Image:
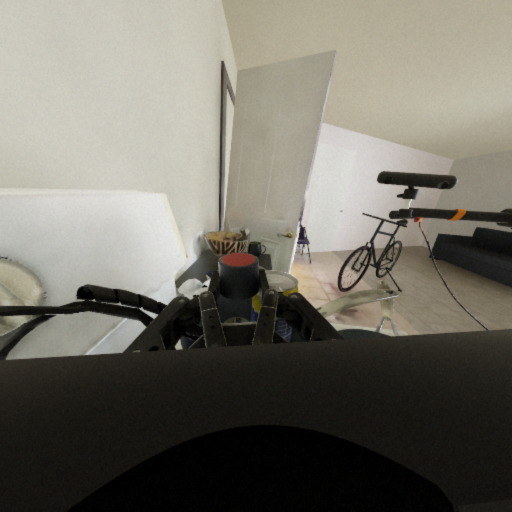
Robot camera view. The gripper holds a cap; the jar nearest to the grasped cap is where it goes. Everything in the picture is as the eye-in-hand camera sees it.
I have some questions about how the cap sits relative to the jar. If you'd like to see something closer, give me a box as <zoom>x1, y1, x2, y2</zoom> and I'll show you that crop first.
<zoom>160, 240, 280, 360</zoom>
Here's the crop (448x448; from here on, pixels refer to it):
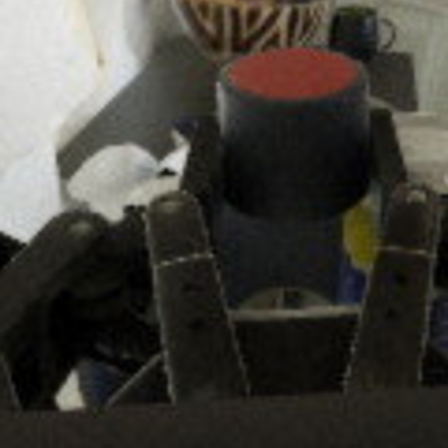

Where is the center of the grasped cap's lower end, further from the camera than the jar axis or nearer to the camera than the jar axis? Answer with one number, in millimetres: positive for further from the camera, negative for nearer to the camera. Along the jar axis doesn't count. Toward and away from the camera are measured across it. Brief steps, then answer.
Lower end at (296, 179), jar at (288, 320)
Gap along the axis ≈ 48.5 mm
Pushed straight on, it lands at (288, 317)
Its miss has a component of 3.9 px further from the camera
Scale that way ≈ 2.19 px/mm
Offset = 3.9 / 2.19 = 1.8 mm
Answer: 1.8

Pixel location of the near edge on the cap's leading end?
(293, 224)

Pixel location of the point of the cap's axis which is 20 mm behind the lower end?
(295, 117)

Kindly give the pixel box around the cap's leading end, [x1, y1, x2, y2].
[219, 142, 372, 224]

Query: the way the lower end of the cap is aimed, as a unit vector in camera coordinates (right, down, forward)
[-0.02, 0.93, 0.37]
